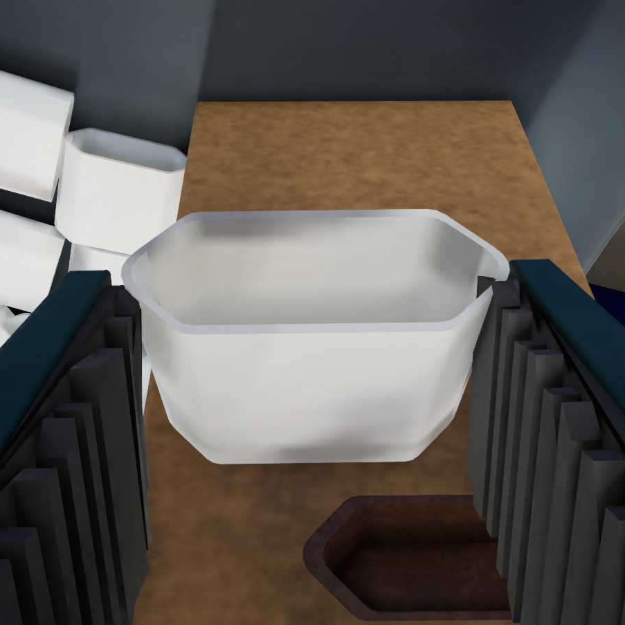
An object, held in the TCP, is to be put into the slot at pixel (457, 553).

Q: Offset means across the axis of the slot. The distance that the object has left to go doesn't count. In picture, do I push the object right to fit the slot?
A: Yes
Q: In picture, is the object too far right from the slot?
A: No
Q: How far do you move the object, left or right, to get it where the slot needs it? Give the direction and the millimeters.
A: 21.7 mm right
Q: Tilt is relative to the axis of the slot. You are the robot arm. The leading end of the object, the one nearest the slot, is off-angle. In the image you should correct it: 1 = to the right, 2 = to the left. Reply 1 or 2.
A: 1
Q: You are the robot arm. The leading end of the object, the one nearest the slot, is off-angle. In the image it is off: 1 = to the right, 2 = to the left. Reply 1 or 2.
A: 2
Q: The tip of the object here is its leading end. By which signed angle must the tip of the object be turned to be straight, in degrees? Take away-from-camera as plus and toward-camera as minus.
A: -14°
